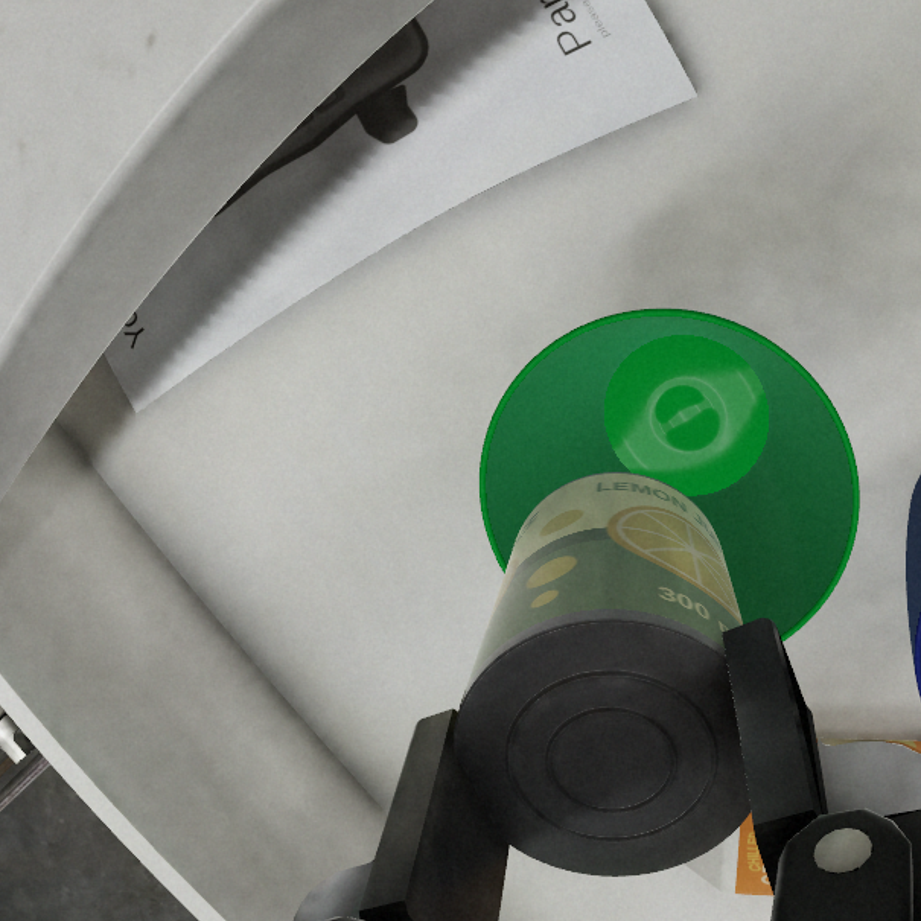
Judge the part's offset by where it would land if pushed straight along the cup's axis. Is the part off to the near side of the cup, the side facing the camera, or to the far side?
far

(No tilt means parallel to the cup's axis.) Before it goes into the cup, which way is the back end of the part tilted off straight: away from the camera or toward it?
The back end is tilted 2° toward the camera.

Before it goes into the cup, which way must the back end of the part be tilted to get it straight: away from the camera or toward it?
The back end must be tilted 2° away from the camera.

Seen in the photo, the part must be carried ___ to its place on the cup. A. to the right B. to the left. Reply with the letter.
A

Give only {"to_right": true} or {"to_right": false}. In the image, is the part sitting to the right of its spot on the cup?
{"to_right": false}

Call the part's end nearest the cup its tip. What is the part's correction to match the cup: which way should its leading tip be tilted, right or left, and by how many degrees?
Right, 7 degrees
